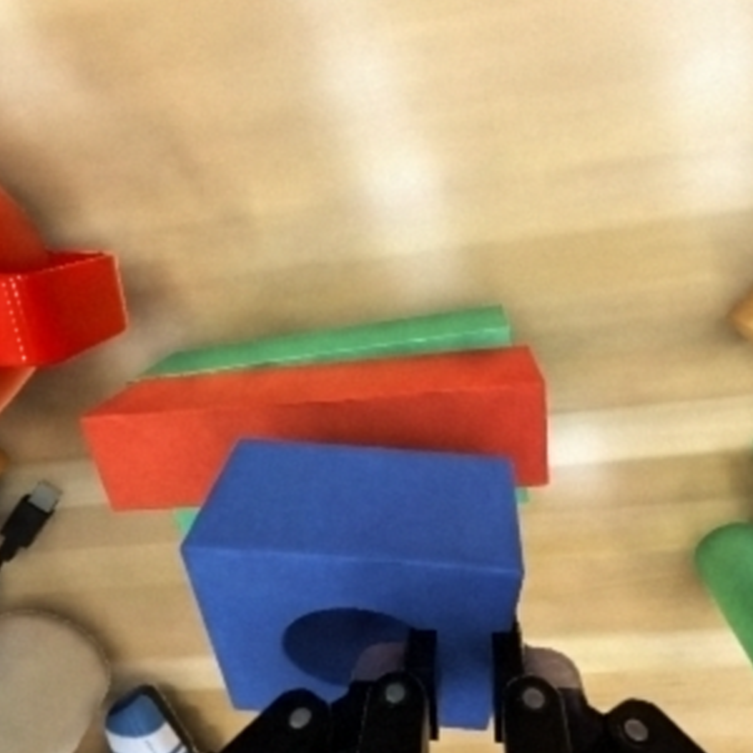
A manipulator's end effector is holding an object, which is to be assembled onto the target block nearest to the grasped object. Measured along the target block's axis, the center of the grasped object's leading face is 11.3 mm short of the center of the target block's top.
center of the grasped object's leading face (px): (375, 534)
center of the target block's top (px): (311, 454)
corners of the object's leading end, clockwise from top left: (237, 435), (513, 455), (484, 613), (270, 595)
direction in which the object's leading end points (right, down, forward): [0.06, -0.55, 0.83]
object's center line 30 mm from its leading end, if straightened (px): (359, 609)
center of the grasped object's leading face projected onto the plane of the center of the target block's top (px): (380, 513)
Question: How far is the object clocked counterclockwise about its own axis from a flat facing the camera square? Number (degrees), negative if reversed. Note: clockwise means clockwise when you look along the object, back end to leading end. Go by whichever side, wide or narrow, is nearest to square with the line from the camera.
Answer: 6
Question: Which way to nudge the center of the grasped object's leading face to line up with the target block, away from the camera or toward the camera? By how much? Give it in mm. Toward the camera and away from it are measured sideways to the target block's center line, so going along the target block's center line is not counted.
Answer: toward, 12.9 mm
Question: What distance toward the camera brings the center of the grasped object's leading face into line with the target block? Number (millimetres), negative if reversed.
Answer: 12.9
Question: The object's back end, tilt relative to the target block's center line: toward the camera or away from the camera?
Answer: away
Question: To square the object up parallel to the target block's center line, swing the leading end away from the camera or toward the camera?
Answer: away
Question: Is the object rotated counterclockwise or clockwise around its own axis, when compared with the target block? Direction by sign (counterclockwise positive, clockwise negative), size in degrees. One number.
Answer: -10
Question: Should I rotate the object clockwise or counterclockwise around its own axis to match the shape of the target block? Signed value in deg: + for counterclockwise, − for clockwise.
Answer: 10
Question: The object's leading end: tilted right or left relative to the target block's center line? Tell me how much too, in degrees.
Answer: left, 4 degrees
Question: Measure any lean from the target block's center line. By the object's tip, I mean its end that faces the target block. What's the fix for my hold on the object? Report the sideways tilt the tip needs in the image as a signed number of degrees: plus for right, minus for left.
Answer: 4°
